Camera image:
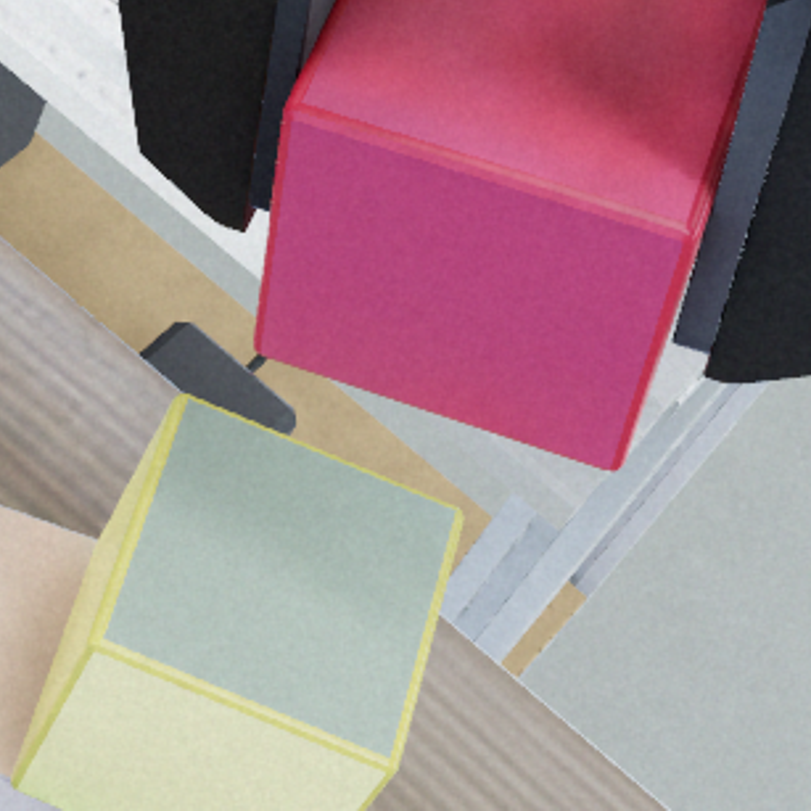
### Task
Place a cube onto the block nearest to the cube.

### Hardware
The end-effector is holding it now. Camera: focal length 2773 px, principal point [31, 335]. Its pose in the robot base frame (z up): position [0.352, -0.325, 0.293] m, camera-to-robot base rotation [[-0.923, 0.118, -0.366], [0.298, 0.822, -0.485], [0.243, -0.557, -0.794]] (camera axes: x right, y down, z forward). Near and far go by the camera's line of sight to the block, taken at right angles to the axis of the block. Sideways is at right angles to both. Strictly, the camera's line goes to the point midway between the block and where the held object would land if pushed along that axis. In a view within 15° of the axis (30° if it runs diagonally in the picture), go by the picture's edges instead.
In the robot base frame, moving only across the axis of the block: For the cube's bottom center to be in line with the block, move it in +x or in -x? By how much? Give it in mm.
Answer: 7.9 mm +x
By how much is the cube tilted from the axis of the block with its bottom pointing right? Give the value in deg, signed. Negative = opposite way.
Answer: 12
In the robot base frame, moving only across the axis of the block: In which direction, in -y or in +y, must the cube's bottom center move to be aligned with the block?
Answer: +y
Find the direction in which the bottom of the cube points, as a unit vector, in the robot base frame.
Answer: [-0.21, 0.10, -0.97]
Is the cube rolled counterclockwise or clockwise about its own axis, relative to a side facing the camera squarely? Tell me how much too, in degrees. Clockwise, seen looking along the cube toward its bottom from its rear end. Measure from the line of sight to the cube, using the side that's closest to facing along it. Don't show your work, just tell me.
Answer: 6° clockwise
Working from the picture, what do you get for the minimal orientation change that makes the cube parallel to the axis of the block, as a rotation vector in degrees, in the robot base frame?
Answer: [-6, -12, 0]
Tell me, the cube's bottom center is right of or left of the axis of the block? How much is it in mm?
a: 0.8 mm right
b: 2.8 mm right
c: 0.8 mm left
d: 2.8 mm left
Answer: a
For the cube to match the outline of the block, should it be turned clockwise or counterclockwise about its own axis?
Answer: counterclockwise
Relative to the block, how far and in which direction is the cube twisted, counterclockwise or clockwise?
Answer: It's twisted 5° clockwise.
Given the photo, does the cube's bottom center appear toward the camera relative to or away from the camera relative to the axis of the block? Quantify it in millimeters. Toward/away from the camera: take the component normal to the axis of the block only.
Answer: 9.7 mm away
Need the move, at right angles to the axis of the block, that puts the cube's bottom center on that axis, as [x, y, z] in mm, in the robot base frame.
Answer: [7.9, 5.8, 0.0]
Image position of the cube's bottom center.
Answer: [483, 286]
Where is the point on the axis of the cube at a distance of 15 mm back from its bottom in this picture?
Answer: [511, 166]
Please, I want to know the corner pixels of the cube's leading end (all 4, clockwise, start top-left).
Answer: [360, 110], [709, 218], [619, 480], [248, 356]
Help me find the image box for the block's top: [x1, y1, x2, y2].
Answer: [85, 384, 471, 774]
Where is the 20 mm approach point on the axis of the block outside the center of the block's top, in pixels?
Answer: [361, 455]
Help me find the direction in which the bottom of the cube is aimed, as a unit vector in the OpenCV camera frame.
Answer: [-0.02, 0.60, 0.80]
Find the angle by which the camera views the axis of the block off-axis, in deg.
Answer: 36
